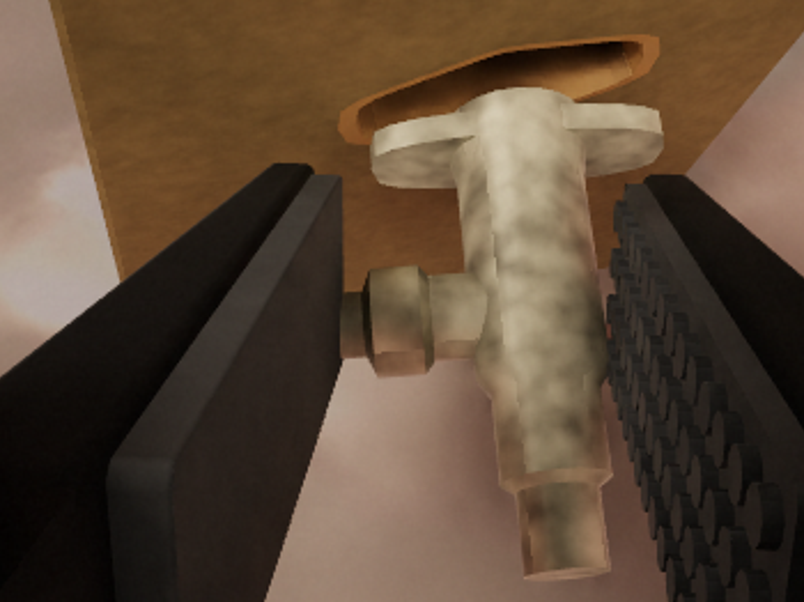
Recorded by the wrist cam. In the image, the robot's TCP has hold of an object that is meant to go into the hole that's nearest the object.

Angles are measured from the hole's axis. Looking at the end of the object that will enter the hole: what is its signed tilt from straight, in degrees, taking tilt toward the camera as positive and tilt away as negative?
-5°

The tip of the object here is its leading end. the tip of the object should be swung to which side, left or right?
left

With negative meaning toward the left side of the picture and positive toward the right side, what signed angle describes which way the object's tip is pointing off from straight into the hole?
+9°

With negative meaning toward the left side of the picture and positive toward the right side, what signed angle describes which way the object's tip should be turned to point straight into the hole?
-9°
